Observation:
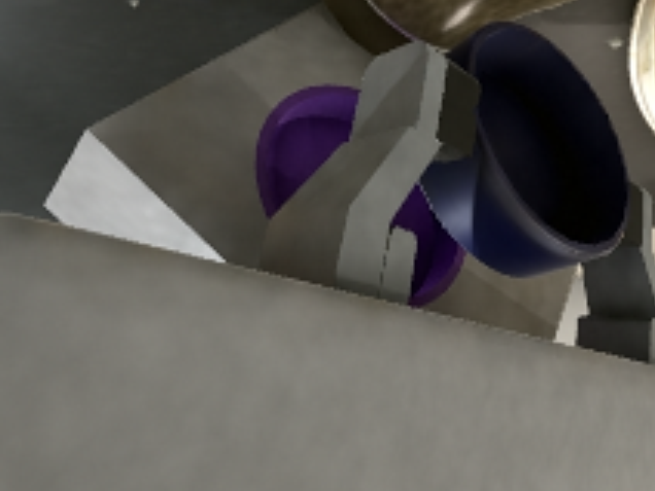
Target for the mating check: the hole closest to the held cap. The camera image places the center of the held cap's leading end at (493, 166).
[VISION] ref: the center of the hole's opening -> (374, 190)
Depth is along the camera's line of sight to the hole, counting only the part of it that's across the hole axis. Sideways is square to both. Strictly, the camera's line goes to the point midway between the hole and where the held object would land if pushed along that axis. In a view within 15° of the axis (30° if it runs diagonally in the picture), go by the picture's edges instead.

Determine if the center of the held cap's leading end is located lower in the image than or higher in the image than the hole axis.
lower
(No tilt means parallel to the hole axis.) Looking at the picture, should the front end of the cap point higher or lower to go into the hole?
lower
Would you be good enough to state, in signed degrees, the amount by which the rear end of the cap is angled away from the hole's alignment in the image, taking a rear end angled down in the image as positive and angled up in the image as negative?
+5°
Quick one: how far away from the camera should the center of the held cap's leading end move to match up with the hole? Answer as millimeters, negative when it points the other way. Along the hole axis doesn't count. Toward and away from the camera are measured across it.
-4.7
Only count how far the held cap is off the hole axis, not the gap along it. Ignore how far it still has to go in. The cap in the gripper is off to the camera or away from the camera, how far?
Away from the camera, 4.7 mm.
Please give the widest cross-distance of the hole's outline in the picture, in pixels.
229 px
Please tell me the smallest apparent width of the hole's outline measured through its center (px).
165 px
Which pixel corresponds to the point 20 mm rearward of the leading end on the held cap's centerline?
(558, 131)
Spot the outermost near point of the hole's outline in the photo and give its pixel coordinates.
(294, 242)
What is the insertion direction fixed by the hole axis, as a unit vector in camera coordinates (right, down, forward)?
[-0.65, 0.46, 0.60]
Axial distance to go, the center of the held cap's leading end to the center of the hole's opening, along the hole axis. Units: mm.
32.8 mm
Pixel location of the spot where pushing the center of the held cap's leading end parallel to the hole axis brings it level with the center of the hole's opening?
(412, 221)
